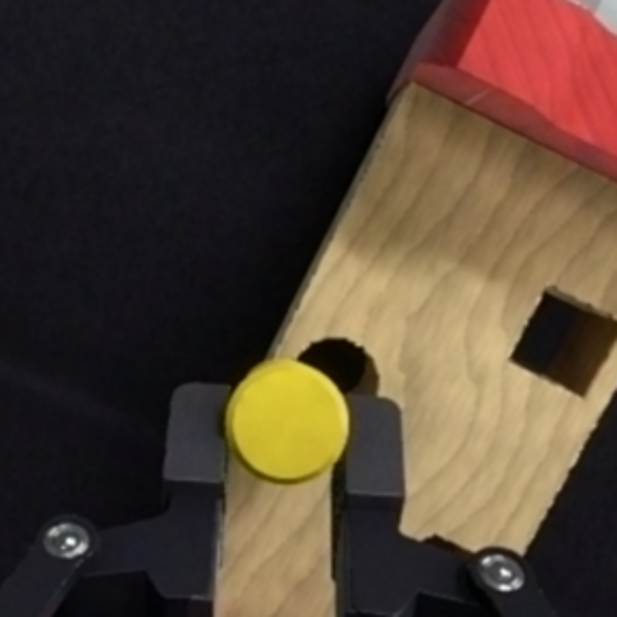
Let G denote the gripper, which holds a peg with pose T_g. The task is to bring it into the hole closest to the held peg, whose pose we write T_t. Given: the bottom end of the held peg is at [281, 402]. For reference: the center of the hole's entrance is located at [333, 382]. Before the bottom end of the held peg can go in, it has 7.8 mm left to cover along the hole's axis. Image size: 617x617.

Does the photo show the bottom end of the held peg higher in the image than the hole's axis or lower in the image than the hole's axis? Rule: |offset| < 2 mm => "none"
lower
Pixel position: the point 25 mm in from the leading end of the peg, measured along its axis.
[283, 411]
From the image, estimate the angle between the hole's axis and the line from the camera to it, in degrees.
9.1°
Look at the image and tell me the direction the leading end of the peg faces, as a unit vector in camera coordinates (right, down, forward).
[0.03, -0.03, 1.00]
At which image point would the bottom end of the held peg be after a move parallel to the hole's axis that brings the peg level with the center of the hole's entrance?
[281, 395]
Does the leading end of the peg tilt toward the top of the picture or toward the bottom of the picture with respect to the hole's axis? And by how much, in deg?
down, 6.9°
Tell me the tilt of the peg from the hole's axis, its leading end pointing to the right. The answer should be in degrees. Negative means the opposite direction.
-1.3
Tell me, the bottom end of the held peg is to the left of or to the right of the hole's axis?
left
